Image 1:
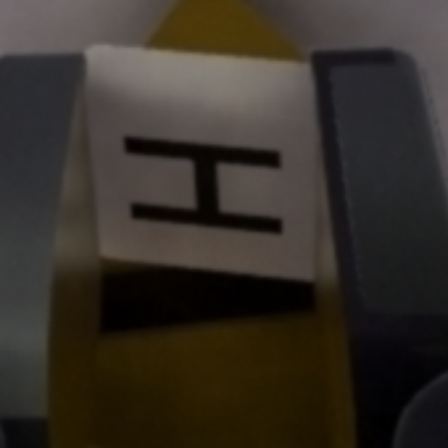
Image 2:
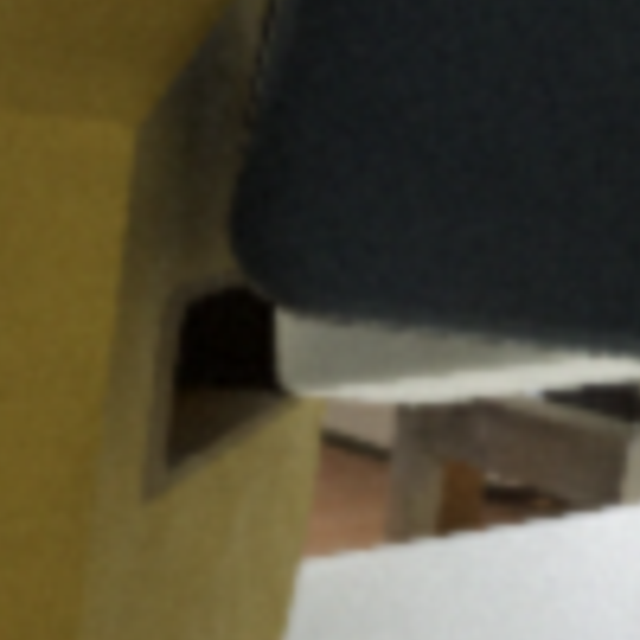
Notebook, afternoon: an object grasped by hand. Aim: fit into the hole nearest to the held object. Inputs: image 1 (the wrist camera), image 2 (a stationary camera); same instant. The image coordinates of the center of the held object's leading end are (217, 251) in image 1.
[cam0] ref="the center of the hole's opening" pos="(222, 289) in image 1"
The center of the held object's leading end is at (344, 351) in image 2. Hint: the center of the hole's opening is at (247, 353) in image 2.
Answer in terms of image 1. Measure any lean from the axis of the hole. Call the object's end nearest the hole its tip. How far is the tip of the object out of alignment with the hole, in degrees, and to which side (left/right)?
5 degrees, left
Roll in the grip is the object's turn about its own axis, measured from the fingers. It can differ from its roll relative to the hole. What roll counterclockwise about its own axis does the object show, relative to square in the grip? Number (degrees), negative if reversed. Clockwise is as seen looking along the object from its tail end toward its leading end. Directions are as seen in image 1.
-10
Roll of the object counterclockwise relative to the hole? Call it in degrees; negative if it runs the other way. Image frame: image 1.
-11
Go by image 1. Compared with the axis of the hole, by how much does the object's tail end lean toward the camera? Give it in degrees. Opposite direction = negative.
13
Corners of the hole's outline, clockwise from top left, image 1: (89, 276), (355, 244), (364, 303), (86, 335)
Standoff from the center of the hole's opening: 4.0 mm
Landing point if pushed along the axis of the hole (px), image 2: (247, 345)
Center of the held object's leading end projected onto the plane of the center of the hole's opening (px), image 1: (225, 293)
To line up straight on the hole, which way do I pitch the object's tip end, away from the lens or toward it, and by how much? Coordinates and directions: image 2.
Toward the lens, 8°
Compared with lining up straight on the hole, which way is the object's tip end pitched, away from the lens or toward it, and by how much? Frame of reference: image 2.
Away from the lens, 8°
